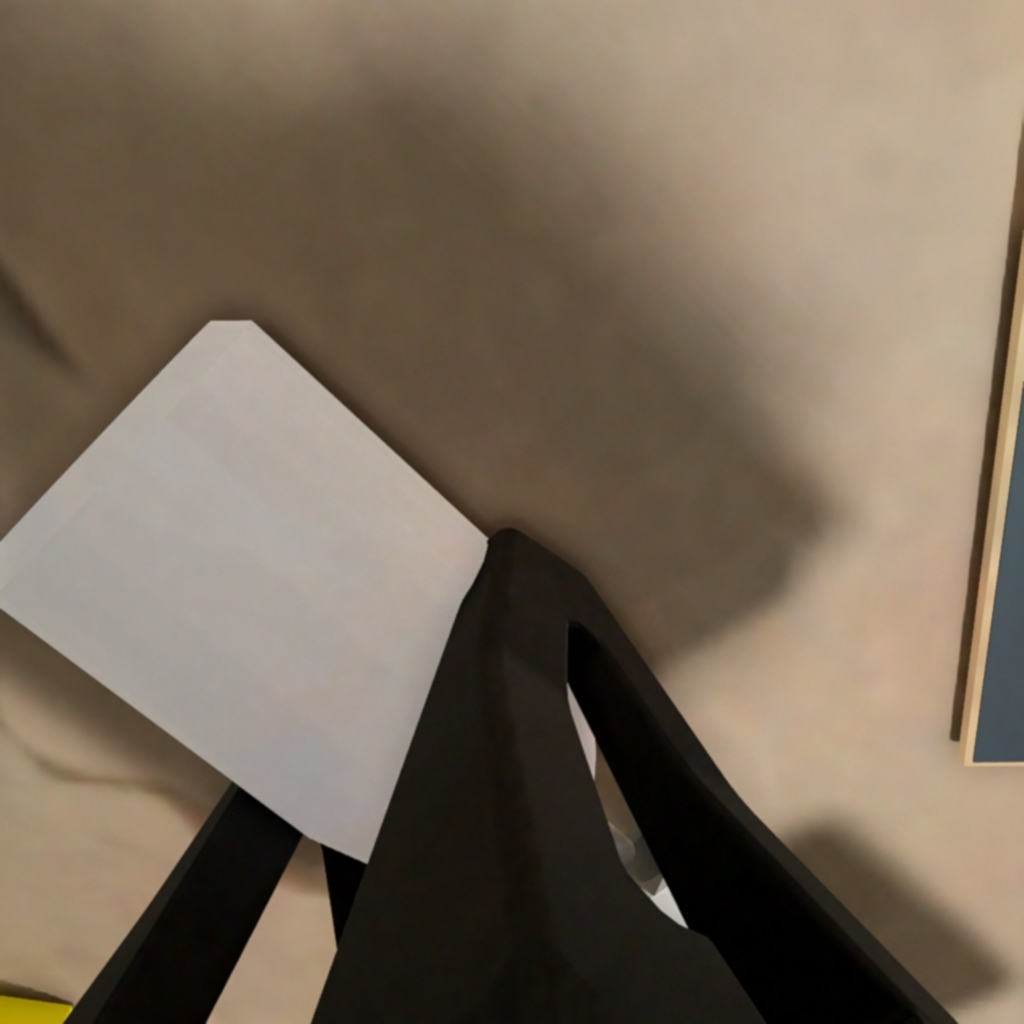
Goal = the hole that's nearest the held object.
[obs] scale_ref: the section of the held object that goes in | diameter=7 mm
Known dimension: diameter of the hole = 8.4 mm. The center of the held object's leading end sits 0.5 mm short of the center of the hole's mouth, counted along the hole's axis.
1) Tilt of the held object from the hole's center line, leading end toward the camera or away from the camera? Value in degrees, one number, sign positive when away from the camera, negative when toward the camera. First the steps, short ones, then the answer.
If it were straight, the held object would be seen about 56° from end-on
It's seen about 56° from end-on
Its back end leans 56 - 56 = 0°
Answer: 0

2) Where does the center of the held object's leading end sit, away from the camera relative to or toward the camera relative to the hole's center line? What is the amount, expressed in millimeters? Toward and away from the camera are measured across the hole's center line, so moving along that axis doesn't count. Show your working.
Leading end at [614, 862], hole at [651, 852]
Gap along the axis ≈ 0.5 mm
Pushed straight in, it lands at [616, 865]
Its miss has a component of 19.7 px away from the camera
Scale that way ≈ 4.56 px/mm
Offset = 19.7 / 4.56 = 4.3 mm
Answer: away, 4.3 mm

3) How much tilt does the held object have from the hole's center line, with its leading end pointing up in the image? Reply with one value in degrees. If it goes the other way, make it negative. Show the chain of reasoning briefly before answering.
Leading end at [614, 862]
50 mm back along its center line: [327, 624]
If it were straight, that would be at [328, 622]
The difference has a component of 2.4 px down in the image
At about 8.79 px/mm, that's 2.4 / 8.79 = 0.3 mm
Its back end leans asin(0.3 / 50) = 0° that way
Answer: 0
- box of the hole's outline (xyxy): [626, 823, 677, 882]
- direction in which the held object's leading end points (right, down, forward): [0.69, 0.65, 0.30]
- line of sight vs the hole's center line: 55°
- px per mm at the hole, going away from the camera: 4.7
